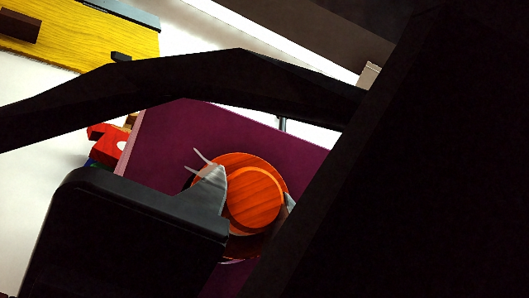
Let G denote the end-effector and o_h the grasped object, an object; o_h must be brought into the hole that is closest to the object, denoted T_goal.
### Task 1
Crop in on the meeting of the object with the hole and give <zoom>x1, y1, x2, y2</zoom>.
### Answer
<zoom>120, 78, 340, 298</zoom>
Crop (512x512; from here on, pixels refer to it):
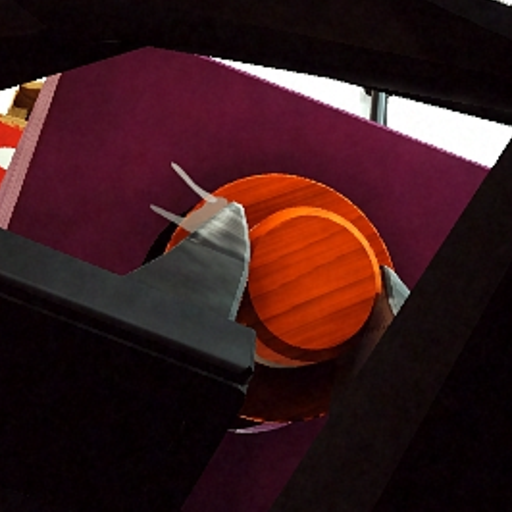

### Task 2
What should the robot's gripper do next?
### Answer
Swing the object's rear end 4 degrees down in the image and 2 degrees farther from the camera, pivoting on its leading end. Move the object 1.1 mm down in the image and 1.0 mm closer to the camera. Then guide it straight in.
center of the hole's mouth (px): (250, 310)
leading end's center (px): (278, 297)
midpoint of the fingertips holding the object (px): (301, 262)
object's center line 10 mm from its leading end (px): (299, 287)
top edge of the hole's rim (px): (229, 194)
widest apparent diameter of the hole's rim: 239 px
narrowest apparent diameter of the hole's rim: 224 px
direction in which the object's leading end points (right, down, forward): [-0.34, 0.25, 0.91]
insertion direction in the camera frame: [-0.39, 0.18, 0.90]
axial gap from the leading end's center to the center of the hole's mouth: 10.1 mm
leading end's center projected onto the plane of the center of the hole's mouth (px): (255, 301)
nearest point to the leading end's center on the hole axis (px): (273, 306)
